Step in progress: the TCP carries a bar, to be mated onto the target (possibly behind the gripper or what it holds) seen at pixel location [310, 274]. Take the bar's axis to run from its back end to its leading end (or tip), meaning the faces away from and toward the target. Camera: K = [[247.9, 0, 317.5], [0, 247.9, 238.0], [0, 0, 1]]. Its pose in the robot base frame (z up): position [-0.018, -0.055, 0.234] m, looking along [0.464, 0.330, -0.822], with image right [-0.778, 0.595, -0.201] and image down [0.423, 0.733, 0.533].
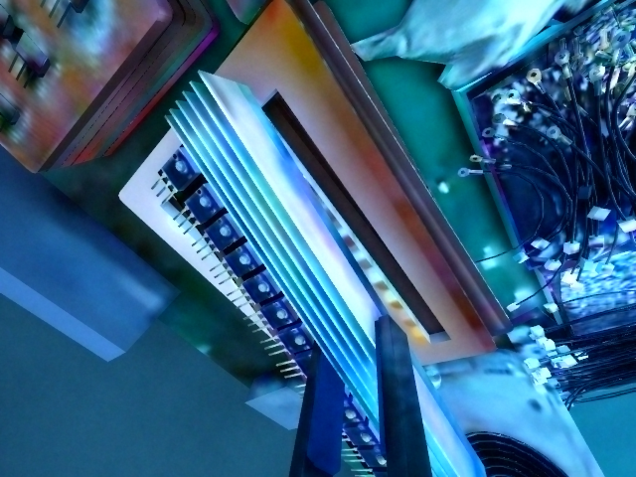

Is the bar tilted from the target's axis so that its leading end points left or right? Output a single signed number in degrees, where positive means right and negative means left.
11
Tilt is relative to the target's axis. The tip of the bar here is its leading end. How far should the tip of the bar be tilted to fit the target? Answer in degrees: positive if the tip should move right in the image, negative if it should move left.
-11°
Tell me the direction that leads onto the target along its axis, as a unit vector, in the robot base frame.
[0.00, 0.00, -1.00]
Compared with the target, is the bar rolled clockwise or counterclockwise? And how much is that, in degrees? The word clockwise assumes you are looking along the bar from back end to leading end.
0°
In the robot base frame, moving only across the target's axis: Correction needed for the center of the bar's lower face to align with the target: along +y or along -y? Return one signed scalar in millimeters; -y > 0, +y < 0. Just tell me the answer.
1.9
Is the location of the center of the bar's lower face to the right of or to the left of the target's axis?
Right
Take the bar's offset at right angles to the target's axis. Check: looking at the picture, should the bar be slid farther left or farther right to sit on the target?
Farther left
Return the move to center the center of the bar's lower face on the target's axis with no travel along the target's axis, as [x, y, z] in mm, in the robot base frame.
[26.4, -1.9, 0.0]
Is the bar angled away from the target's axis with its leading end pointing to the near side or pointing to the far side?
Far side
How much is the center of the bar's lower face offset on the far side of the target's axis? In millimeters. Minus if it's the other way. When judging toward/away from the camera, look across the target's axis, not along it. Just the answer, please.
-18.7
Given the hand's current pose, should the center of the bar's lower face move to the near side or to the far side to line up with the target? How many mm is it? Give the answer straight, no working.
Far side, 18.7 mm
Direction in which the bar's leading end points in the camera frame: [0.34, -0.34, 0.88]
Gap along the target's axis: 53.4 mm
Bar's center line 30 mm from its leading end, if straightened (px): x=315, y=358
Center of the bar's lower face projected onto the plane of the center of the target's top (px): x=336, y=265
